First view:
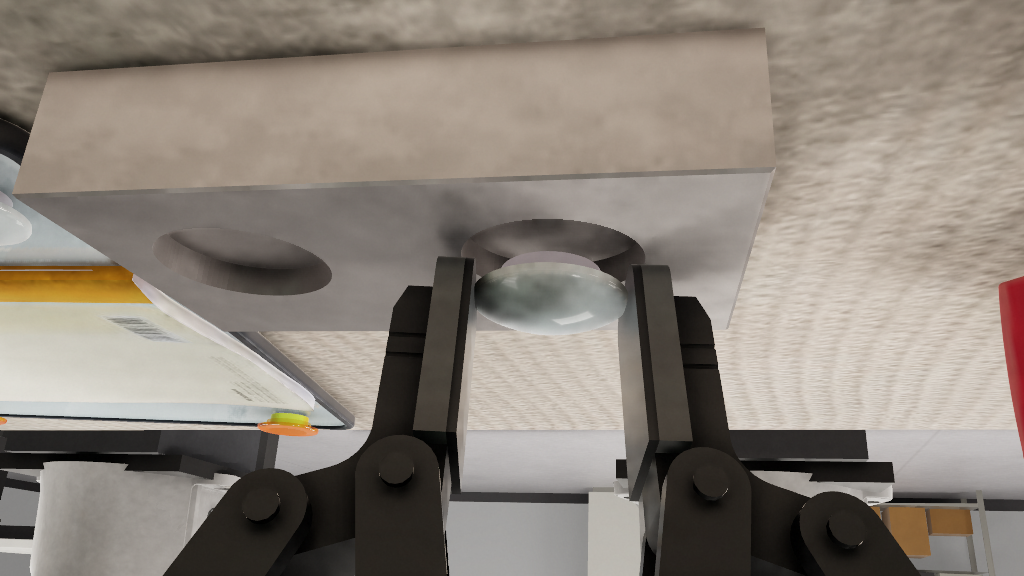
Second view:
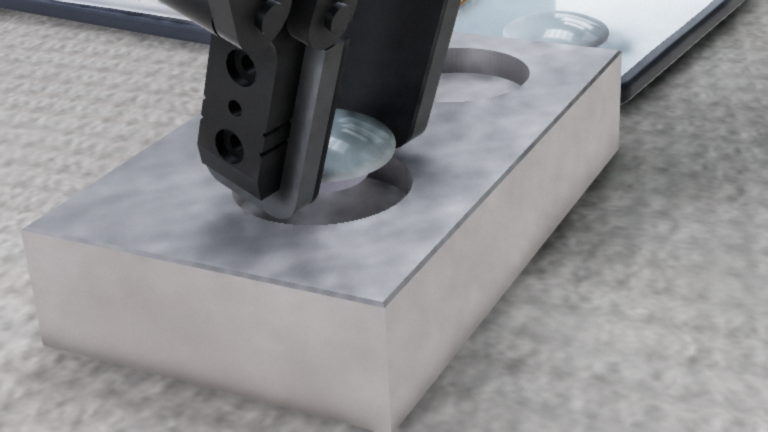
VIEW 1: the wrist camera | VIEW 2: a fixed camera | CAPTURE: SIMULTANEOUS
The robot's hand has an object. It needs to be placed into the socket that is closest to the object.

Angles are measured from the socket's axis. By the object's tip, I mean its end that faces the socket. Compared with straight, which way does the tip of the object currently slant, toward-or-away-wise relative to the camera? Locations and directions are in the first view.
Away from the camera

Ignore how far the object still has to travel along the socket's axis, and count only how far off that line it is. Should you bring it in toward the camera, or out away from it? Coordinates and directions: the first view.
In toward the camera

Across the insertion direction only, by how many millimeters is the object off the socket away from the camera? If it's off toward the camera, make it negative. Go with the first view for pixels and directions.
+0.8 mm
